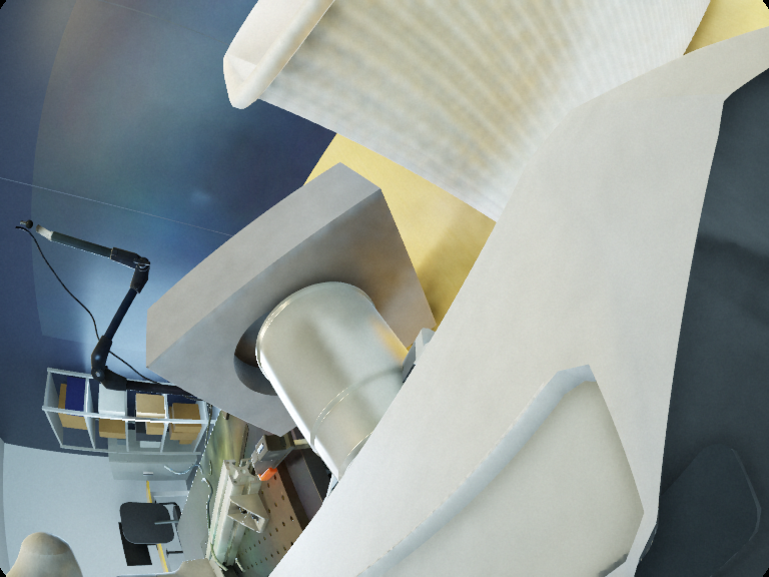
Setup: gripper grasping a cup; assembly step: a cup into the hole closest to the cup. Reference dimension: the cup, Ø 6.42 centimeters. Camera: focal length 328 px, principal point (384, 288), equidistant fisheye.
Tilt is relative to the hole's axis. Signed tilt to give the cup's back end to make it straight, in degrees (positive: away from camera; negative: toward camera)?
+5°

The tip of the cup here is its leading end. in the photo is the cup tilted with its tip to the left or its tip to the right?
left

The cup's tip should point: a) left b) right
b

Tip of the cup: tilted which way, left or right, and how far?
3° to the left

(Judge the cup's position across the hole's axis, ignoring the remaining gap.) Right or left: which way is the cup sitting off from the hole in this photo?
right

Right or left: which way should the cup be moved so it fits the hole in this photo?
left

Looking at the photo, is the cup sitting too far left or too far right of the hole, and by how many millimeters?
Too far right, 12 mm

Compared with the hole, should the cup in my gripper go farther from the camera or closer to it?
It should go farther from the camera.

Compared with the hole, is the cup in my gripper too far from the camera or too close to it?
It's too close to the camera.

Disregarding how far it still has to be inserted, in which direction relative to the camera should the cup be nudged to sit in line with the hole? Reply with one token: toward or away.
away
